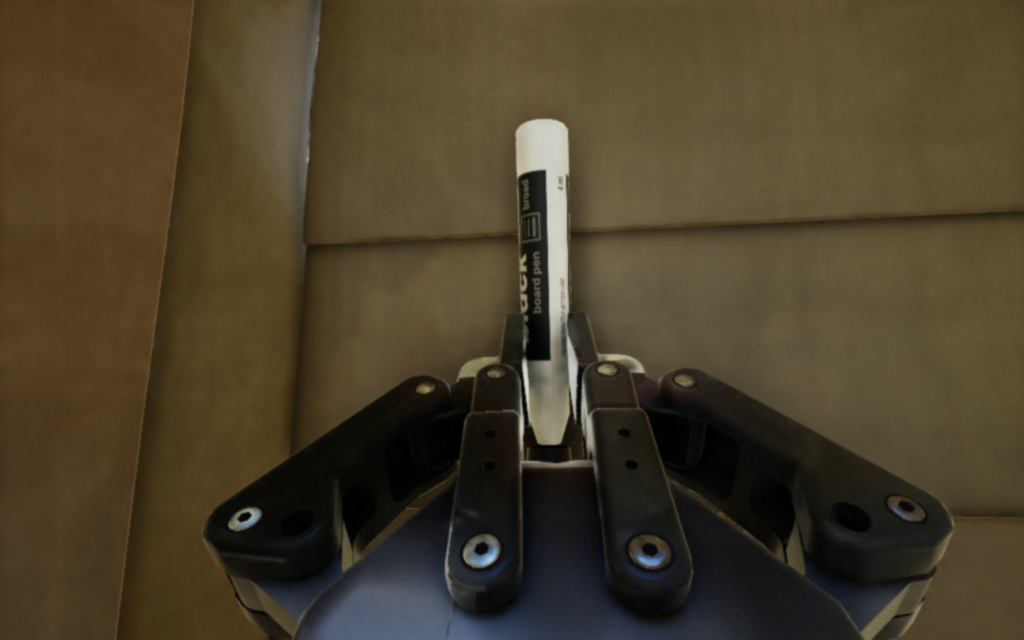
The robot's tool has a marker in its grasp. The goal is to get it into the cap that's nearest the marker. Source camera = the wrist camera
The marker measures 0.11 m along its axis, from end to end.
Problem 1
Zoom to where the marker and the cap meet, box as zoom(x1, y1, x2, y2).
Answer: zoom(470, 300, 660, 490)
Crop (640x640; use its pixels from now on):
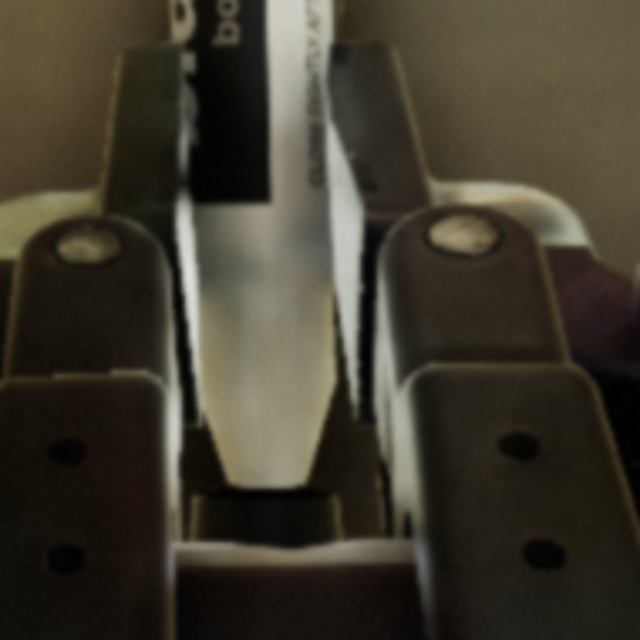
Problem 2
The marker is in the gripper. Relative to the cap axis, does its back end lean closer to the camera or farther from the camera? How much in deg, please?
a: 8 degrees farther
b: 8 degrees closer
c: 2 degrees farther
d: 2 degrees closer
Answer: b
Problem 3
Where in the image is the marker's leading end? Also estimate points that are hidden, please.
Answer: (267, 480)
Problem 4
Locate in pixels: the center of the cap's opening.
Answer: (265, 497)
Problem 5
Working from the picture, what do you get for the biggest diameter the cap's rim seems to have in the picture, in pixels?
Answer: 137 px
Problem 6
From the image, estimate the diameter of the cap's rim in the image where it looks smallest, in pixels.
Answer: 12 px
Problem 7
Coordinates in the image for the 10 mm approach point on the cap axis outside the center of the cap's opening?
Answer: (263, 398)
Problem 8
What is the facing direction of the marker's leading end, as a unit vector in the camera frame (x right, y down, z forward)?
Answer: [0.02, 1.00, -0.05]
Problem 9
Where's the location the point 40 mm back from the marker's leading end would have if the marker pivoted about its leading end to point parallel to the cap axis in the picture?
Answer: (259, 94)
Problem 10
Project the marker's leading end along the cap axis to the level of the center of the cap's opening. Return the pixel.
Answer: (267, 499)
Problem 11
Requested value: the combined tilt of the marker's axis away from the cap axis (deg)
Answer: 8 degrees
